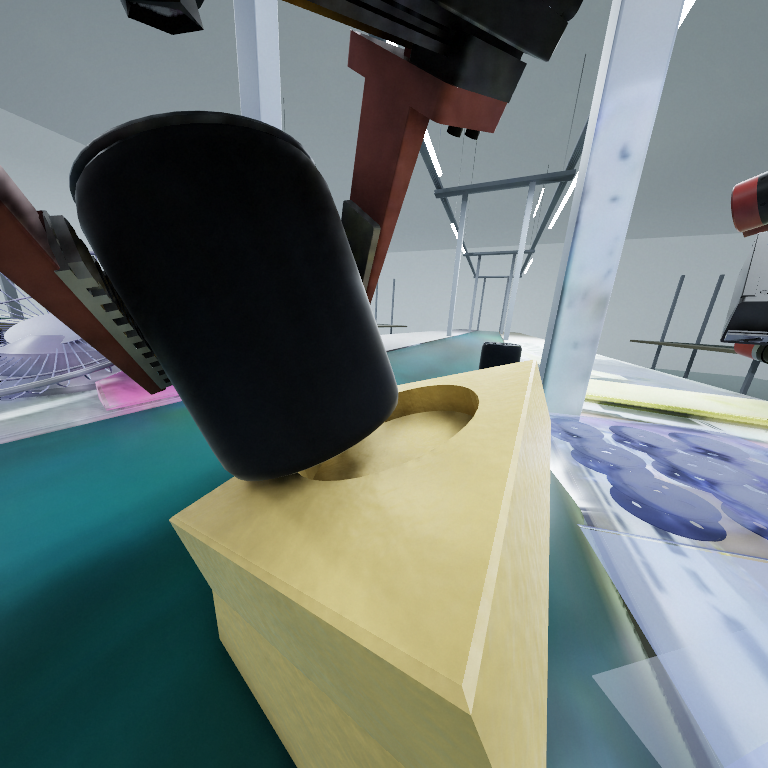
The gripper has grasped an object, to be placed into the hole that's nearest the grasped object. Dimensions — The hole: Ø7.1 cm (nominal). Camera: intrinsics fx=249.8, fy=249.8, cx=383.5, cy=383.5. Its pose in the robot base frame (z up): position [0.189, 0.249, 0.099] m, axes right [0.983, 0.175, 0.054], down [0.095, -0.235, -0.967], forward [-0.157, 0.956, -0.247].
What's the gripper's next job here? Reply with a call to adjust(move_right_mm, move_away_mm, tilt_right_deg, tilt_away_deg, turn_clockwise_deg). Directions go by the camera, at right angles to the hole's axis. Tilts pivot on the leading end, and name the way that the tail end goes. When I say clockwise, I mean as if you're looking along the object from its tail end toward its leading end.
adjust(23.8, -10.8, 0, 4, 0)
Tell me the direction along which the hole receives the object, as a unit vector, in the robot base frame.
[0.39, 0.03, -0.92]
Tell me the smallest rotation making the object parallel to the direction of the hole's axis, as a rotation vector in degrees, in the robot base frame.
[-3, -1, -1]
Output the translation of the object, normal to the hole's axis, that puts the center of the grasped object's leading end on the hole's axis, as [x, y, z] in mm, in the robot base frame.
[24.1, 0.0, 10.1]
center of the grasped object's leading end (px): (321, 426)
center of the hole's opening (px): (384, 420)
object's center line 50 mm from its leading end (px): (266, 305)
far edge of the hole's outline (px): (368, 402)
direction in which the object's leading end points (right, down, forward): [0.33, 0.91, 0.26]
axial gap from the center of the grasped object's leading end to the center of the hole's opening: 4.7 mm
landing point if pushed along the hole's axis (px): (325, 436)
